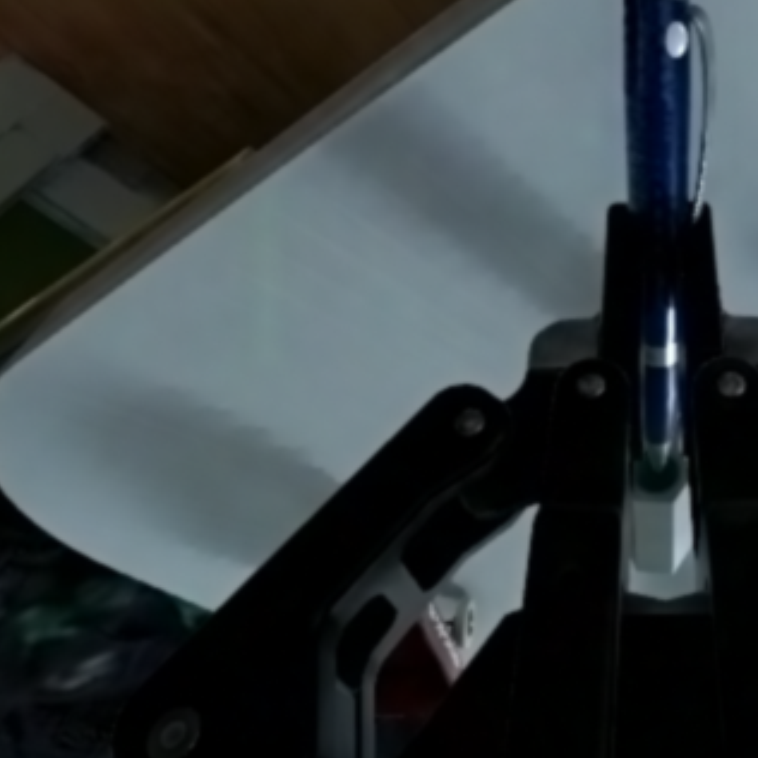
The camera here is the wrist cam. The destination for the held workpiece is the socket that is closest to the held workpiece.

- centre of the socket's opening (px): [655, 471]
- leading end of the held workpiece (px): [658, 468]
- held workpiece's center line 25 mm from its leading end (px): [658, 406]
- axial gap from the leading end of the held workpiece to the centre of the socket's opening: 2.6 mm
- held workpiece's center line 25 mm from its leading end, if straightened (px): [657, 406]
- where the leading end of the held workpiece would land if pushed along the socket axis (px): [658, 473]

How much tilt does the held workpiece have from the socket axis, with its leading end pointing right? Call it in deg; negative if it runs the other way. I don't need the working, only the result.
0
